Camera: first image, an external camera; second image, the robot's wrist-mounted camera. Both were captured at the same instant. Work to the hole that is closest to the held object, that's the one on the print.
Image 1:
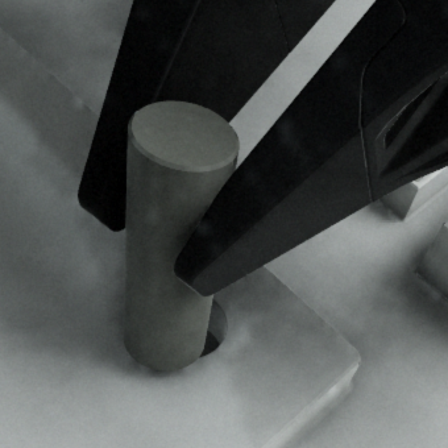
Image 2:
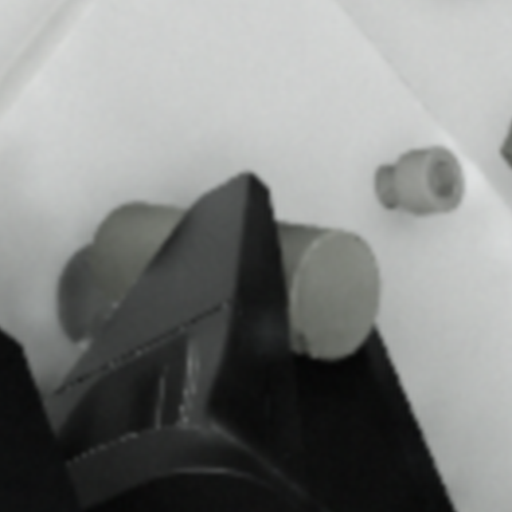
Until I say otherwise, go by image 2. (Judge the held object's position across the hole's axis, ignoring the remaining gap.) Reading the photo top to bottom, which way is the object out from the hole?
Toward the top

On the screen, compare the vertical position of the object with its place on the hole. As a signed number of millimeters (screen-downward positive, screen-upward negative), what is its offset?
-6.5 mm

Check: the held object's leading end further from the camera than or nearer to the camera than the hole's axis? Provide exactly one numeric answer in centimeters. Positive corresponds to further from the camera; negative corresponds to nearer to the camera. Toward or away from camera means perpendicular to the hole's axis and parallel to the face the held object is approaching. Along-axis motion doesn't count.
0.37

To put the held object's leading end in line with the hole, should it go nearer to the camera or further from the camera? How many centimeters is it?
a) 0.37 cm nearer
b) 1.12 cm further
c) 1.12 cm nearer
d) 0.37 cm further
a

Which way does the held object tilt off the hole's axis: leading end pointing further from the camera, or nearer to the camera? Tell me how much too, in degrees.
further, 2°

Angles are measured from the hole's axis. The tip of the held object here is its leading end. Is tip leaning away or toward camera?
away

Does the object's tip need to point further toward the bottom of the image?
Yes
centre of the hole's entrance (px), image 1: [186, 323]
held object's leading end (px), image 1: [164, 340]
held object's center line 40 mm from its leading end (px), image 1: [180, 184]
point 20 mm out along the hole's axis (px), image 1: [190, 268]
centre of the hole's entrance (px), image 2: [102, 296]
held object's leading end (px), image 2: [131, 252]
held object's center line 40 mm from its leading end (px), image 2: [291, 285]
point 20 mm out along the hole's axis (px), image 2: [178, 293]
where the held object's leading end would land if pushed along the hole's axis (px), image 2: [121, 253]
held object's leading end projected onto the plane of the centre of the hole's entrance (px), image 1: [164, 347]

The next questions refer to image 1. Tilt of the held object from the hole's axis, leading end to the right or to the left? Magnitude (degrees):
left, 3°

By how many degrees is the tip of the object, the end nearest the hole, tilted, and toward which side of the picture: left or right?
3° to the left
